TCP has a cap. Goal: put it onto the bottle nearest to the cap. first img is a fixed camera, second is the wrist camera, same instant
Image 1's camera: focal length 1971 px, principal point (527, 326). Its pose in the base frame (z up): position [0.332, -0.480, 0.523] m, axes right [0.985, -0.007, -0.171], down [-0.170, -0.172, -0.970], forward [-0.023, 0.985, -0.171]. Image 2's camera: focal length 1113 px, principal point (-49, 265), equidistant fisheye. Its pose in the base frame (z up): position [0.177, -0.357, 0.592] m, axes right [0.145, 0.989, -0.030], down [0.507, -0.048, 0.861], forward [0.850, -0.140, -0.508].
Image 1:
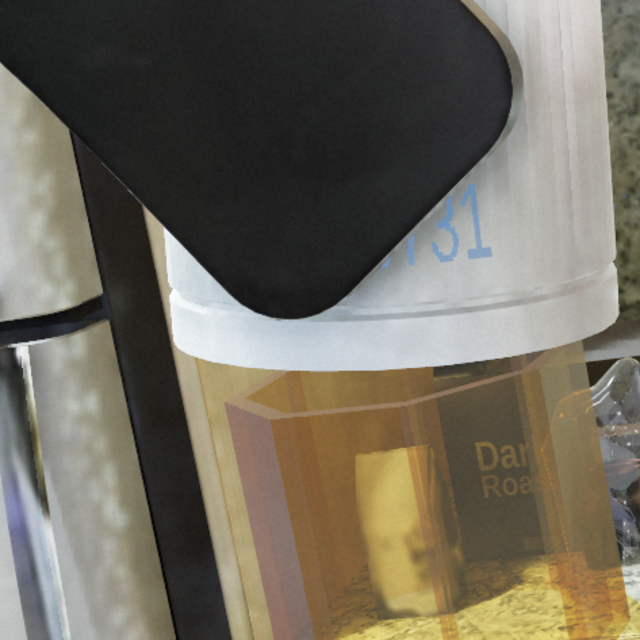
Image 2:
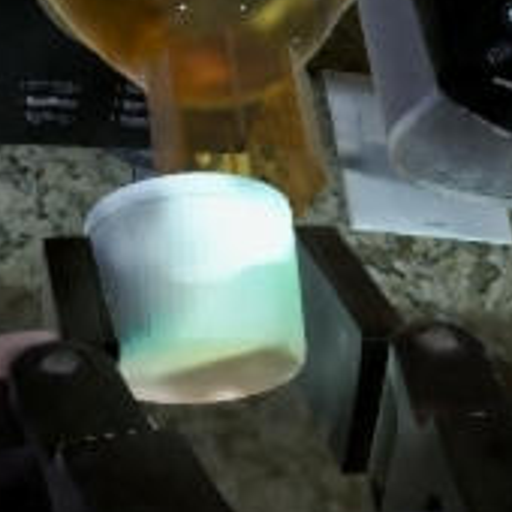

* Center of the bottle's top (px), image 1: (402, 367)
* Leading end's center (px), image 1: (397, 324)
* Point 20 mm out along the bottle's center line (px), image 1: (352, 101)
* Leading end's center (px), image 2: (187, 220)
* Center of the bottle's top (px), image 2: (242, 188)
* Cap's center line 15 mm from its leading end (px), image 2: (192, 312)
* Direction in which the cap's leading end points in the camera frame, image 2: [0.03, -0.91, 0.41]
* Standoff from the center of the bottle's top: 4.7 mm
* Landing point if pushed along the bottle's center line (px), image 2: (184, 195)
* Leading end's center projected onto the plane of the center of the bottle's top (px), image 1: (409, 389)
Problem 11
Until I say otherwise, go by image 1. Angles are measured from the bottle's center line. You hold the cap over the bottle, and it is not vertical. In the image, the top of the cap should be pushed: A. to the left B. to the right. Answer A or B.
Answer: A
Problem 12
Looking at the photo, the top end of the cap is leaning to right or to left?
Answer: right
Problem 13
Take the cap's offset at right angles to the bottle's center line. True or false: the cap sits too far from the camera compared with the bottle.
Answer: False
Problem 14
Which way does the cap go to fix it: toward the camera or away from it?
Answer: Away from the camera, 9.0 mm.
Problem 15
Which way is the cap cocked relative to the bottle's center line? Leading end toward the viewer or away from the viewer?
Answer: Away
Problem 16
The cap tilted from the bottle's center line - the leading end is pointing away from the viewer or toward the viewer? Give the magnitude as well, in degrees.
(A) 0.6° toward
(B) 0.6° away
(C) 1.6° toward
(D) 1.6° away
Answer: D
